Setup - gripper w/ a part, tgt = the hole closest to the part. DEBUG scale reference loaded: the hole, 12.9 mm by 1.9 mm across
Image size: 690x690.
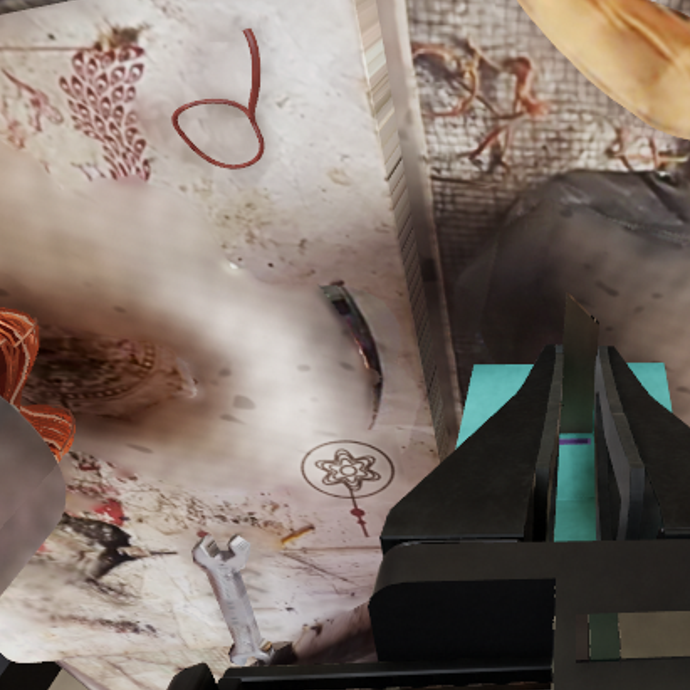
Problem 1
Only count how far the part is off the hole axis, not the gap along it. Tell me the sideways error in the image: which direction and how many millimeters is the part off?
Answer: Right, 1.8 mm
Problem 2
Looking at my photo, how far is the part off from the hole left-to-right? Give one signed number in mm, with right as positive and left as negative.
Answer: +1.8 mm
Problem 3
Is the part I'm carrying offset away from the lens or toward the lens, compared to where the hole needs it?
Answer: It's offset away from the lens.
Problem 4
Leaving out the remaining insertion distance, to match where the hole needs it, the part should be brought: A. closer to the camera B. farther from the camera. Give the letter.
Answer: A
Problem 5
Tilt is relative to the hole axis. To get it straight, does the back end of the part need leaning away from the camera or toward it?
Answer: Away from the camera
